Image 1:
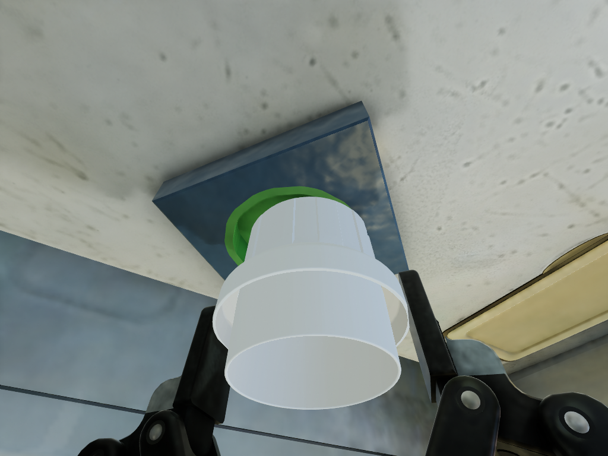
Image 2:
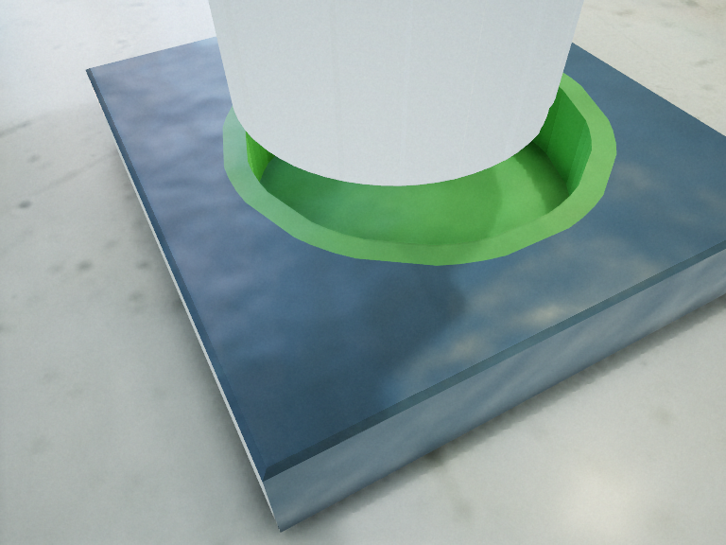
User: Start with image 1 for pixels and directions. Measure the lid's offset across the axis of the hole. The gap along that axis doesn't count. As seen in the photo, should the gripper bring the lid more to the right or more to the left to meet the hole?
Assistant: It should bring it more to the left.

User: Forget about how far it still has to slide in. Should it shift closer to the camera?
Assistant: No
